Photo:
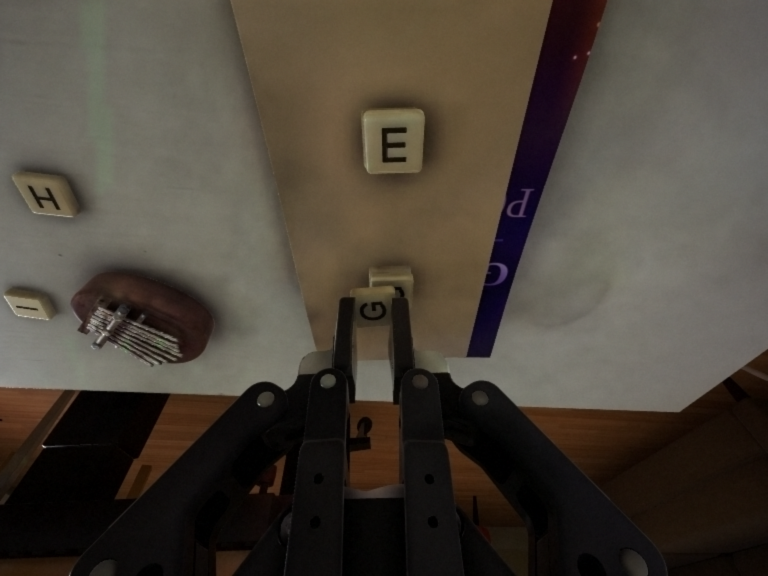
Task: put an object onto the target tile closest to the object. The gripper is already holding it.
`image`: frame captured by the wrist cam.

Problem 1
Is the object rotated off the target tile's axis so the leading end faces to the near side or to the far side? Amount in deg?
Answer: 6° to the far side
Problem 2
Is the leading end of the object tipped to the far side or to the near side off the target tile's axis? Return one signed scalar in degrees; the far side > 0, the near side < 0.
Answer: 6
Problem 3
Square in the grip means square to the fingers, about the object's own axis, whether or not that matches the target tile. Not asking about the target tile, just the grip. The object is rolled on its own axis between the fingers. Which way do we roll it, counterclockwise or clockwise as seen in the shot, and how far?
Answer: Clockwise, 5°
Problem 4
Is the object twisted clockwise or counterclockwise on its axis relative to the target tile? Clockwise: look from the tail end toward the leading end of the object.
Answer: counterclockwise
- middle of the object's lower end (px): [374, 304]
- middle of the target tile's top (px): [392, 296]
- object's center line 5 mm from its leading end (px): [374, 311]
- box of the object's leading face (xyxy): [349, 284, 396, 321]
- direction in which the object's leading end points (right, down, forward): [-0.02, -0.58, 0.81]
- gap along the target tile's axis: 5.6 mm
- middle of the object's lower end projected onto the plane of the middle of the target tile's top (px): [374, 295]
